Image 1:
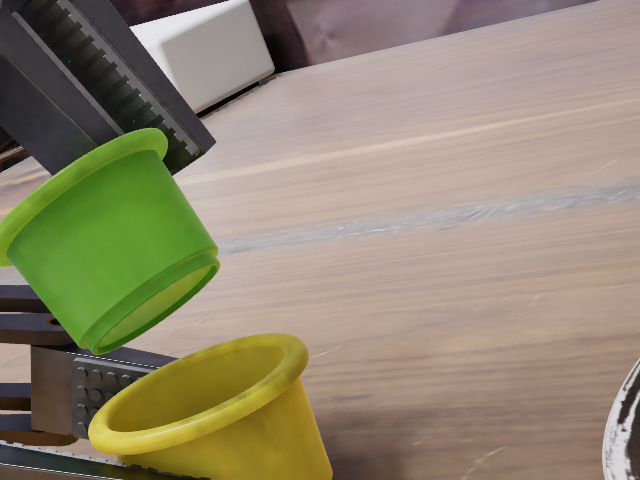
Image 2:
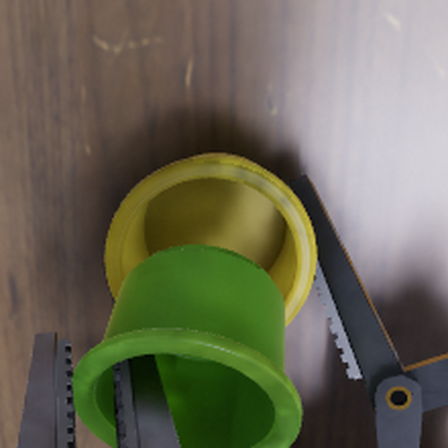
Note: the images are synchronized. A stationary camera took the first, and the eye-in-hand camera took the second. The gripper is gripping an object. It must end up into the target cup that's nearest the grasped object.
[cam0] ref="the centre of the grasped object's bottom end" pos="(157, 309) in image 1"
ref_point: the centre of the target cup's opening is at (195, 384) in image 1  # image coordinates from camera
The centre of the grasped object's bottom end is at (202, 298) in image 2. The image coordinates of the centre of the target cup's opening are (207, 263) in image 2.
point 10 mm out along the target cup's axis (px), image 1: (178, 346)
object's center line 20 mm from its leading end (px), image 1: (108, 240)
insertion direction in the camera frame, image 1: [0.37, 0.90, 0.23]
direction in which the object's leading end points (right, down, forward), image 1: [0.59, 0.80, -0.14]
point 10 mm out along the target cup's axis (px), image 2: (204, 277)
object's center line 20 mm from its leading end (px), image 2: (190, 362)
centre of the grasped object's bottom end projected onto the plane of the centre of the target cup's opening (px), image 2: (207, 270)
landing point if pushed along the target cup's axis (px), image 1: (190, 384)
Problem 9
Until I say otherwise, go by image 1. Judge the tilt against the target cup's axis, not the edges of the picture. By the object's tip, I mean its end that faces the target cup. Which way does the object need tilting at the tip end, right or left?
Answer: Left
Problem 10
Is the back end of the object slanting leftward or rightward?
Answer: It slants leftward.
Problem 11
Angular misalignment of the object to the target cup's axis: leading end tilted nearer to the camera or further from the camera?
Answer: nearer
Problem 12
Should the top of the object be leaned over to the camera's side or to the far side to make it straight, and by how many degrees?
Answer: To the camera's side, 23 degrees.
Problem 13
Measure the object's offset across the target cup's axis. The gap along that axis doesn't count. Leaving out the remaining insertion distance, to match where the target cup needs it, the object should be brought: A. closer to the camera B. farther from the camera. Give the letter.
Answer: A
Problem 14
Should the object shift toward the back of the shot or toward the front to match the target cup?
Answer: Toward the front
